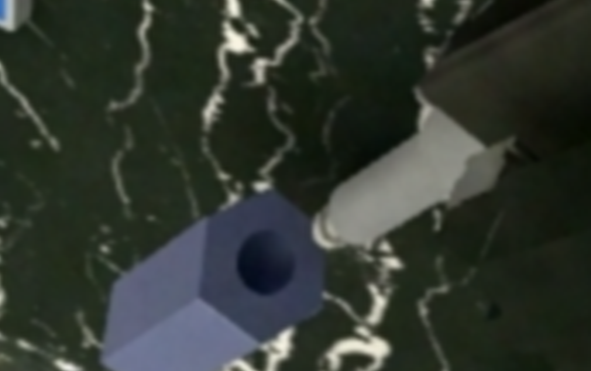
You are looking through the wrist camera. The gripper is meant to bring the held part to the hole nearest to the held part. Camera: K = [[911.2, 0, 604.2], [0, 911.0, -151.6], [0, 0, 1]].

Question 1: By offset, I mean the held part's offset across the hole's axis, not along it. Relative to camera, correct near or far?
Near
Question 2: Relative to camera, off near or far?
Far
